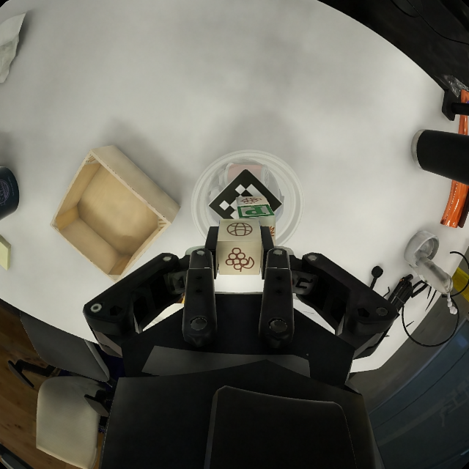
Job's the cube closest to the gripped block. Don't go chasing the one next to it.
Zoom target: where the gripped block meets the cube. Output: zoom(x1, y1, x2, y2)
zoom(180, 150, 320, 290)
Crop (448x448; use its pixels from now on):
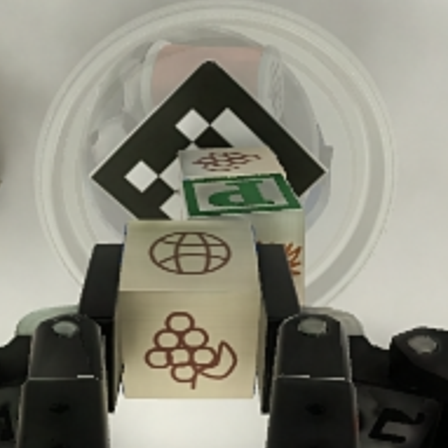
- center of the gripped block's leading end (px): (188, 272)
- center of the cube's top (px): (248, 267)
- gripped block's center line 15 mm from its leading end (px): (189, 308)
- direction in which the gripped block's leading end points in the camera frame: [0.01, -0.55, 0.84]
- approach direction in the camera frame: [-0.05, -0.43, 0.90]
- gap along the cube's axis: 6 mm
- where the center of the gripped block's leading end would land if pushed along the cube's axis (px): (187, 262)
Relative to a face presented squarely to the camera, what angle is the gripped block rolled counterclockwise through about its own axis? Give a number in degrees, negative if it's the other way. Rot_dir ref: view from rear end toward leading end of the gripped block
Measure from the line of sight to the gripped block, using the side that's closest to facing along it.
-1
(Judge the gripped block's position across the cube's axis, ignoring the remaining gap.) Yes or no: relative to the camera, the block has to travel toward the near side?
No
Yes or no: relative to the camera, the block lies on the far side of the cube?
No
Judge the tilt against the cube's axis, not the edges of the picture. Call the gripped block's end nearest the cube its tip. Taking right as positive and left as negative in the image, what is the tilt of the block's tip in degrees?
5°
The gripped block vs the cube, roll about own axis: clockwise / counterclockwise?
clockwise
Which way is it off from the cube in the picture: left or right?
Left
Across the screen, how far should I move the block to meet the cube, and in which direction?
15 mm to the right
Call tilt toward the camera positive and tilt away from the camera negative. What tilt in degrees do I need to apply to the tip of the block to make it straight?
-7°
